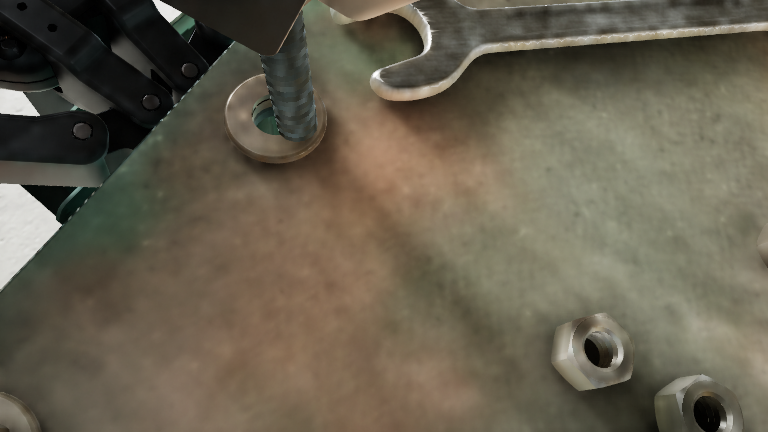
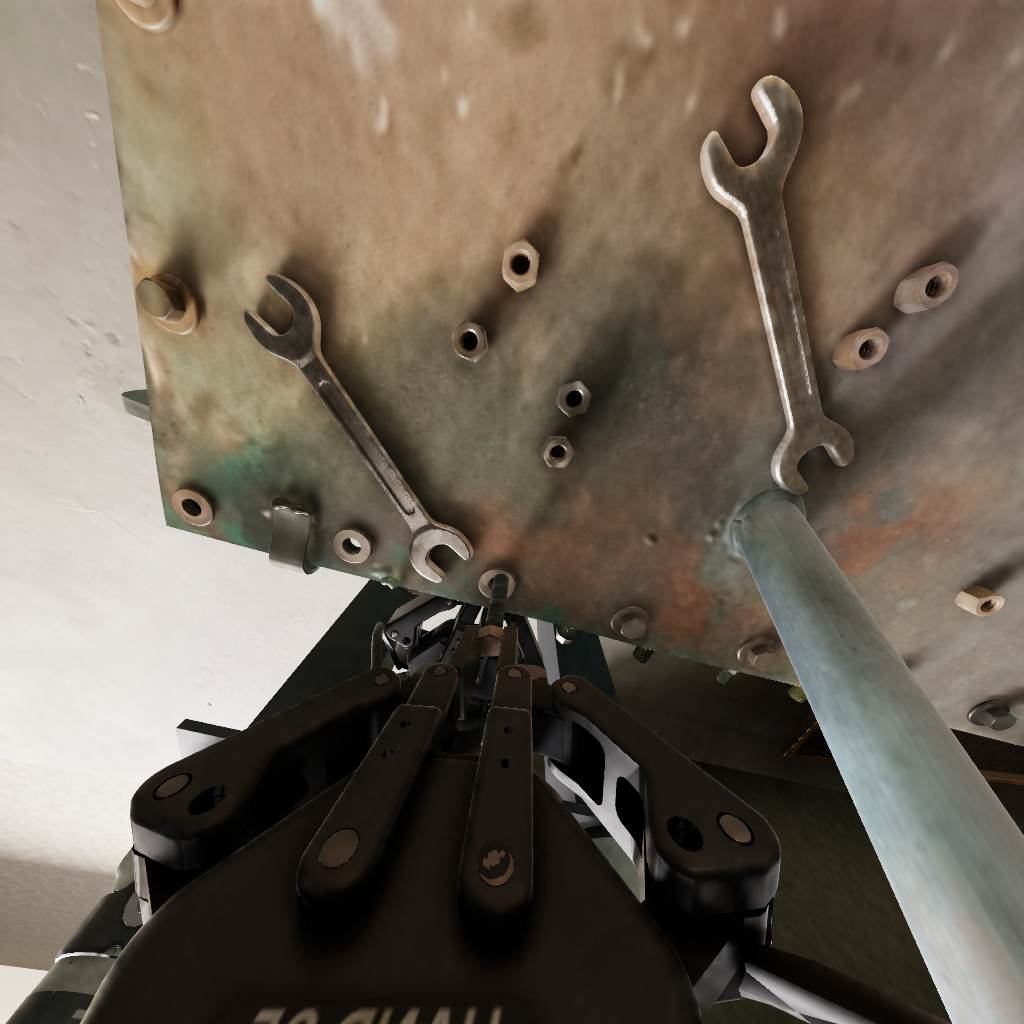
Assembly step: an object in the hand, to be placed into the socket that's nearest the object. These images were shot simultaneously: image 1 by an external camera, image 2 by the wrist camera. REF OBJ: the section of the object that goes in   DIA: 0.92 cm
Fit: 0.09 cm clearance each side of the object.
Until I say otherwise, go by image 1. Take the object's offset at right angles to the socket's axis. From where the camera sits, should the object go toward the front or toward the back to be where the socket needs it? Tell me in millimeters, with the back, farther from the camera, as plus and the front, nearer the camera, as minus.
+4.7 mm

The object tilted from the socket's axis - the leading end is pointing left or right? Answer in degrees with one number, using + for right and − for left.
8

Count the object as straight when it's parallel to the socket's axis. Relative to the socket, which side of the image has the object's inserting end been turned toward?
Right

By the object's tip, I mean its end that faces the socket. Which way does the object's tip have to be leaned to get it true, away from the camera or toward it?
Away

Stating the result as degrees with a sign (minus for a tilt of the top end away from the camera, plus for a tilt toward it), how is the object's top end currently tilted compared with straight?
-5°

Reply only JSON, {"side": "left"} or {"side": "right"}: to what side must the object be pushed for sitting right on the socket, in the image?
{"side": "left"}
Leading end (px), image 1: [298, 127]
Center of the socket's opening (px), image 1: [275, 114]
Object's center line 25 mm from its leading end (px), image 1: [283, 50]
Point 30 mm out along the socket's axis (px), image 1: [275, 30]
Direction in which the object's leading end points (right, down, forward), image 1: [-0.03, 0.44, 0.90]
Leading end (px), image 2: [501, 578]
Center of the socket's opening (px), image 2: [497, 584]
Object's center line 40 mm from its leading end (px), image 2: [492, 635]
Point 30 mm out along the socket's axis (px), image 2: [492, 617]
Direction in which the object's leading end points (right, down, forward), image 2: [0.08, -0.51, 0.86]
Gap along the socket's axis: 2.9 mm
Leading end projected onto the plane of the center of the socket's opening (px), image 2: [501, 576]
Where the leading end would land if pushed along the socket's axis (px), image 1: [297, 133]
